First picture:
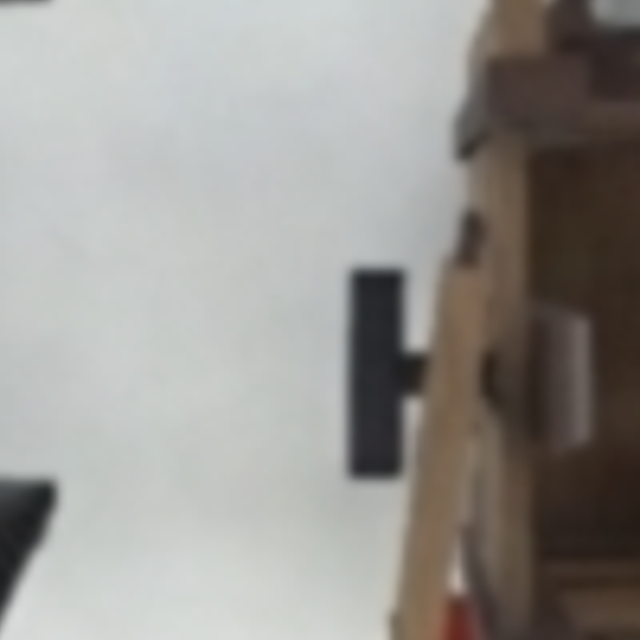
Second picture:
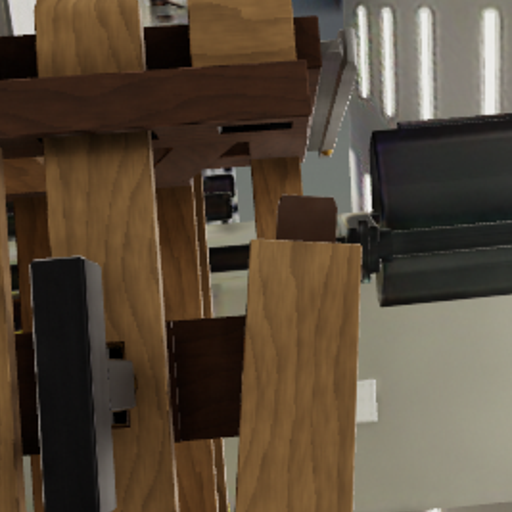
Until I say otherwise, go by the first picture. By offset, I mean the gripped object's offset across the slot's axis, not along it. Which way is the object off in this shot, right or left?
It's off to the left.
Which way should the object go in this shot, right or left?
It should go right.
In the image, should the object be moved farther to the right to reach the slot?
Yes
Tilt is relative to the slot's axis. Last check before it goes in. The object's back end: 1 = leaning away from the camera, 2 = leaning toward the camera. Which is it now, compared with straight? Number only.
1
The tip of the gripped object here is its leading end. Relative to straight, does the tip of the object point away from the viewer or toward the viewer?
toward
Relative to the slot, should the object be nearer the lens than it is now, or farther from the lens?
Farther
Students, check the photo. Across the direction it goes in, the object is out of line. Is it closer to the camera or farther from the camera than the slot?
Closer
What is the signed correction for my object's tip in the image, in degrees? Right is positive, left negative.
-8°
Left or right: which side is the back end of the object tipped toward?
Left
